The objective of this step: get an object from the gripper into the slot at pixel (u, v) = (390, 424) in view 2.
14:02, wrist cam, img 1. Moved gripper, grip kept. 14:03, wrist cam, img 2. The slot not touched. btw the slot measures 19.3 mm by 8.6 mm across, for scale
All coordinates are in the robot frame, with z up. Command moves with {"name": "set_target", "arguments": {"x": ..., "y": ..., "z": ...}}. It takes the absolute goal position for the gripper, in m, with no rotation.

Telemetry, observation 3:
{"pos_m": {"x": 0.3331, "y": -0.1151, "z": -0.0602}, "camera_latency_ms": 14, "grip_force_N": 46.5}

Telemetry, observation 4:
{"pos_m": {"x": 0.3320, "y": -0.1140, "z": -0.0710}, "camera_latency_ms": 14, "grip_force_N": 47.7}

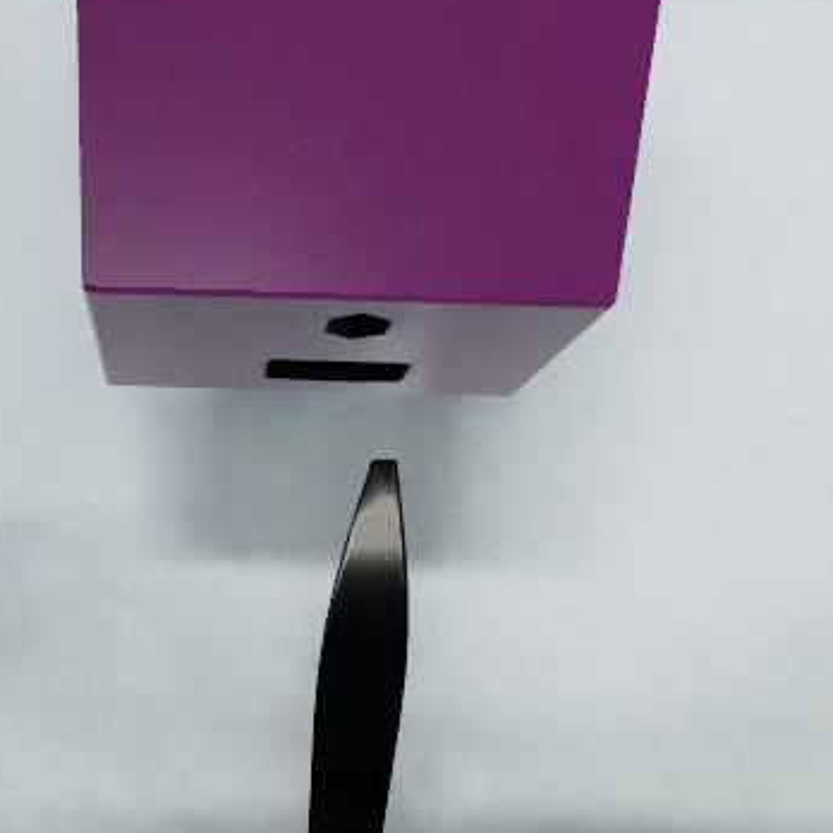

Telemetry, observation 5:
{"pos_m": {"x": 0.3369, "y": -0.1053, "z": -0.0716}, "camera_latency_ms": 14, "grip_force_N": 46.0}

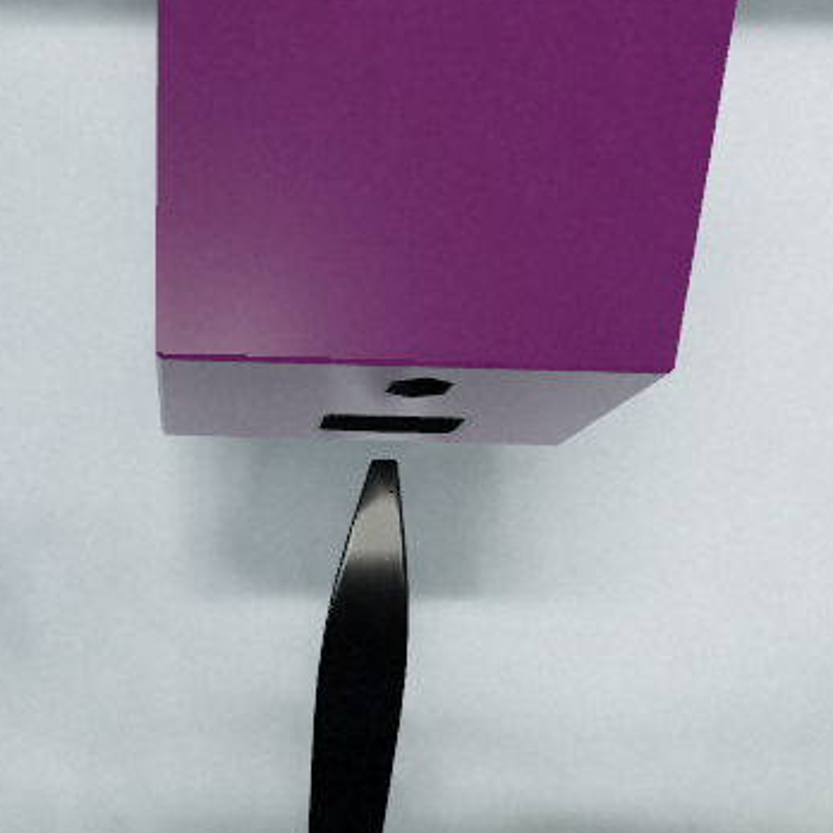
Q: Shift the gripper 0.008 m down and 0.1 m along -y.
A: {"name": "set_target", "arguments": {"x": 0.3369, "y": -0.2053, "z": -0.0796}}

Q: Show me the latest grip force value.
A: 46.0 N
